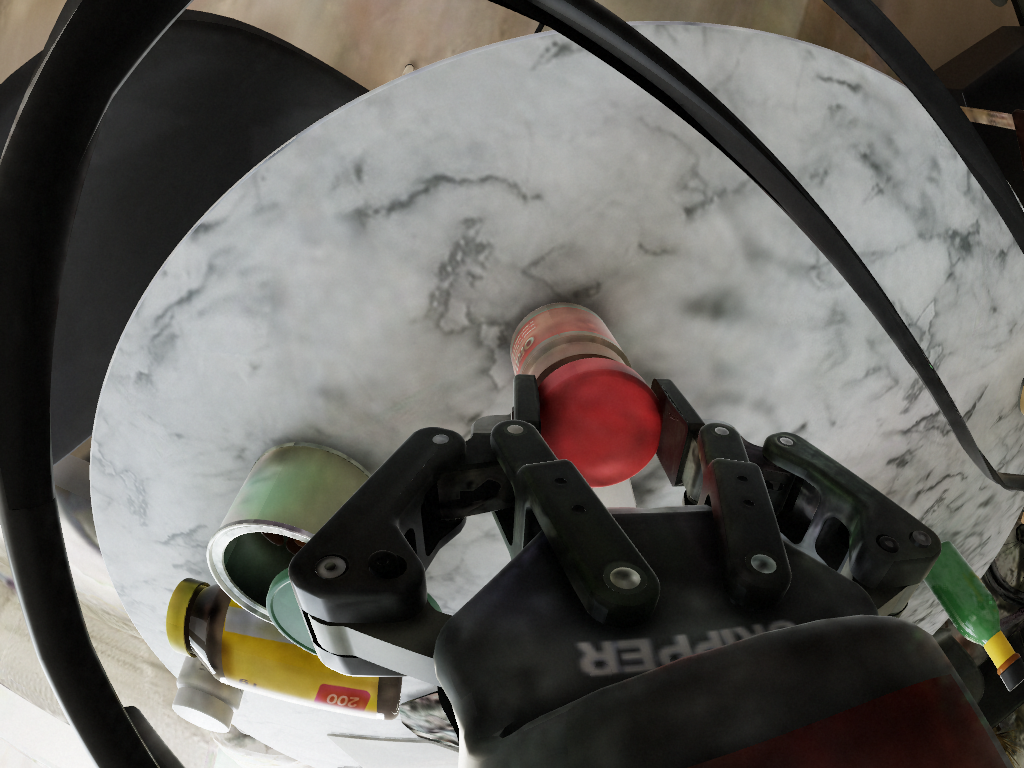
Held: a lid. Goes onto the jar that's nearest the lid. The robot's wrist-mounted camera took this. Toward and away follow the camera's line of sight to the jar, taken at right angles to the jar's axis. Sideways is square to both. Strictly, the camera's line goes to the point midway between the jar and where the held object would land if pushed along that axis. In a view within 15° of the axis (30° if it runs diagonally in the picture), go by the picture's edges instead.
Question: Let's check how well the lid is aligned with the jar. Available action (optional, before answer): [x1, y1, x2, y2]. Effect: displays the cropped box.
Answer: [490, 310, 680, 500]
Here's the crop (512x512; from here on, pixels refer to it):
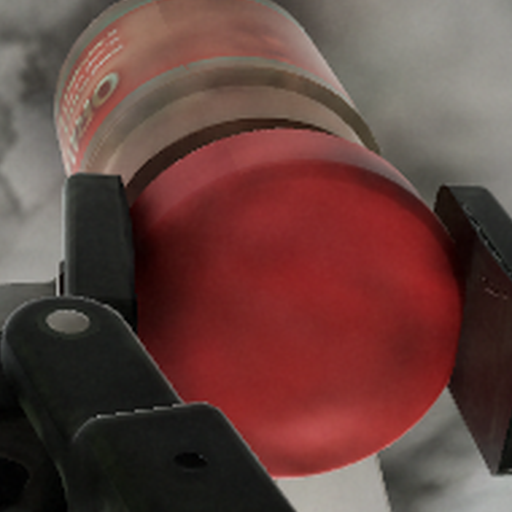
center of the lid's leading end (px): (275, 289)
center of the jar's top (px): (254, 253)
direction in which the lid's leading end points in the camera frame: [-0.03, -0.39, 0.92]
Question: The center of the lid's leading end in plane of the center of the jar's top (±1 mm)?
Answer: no
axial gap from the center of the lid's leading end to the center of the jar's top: 10.5 mm
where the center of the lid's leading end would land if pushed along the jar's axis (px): (260, 247)
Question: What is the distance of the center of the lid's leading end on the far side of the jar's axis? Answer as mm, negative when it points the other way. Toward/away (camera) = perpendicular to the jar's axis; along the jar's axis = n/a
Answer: -0.5
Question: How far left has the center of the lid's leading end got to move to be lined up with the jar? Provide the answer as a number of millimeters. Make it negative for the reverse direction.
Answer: 1.0
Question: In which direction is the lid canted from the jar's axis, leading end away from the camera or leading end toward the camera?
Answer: away
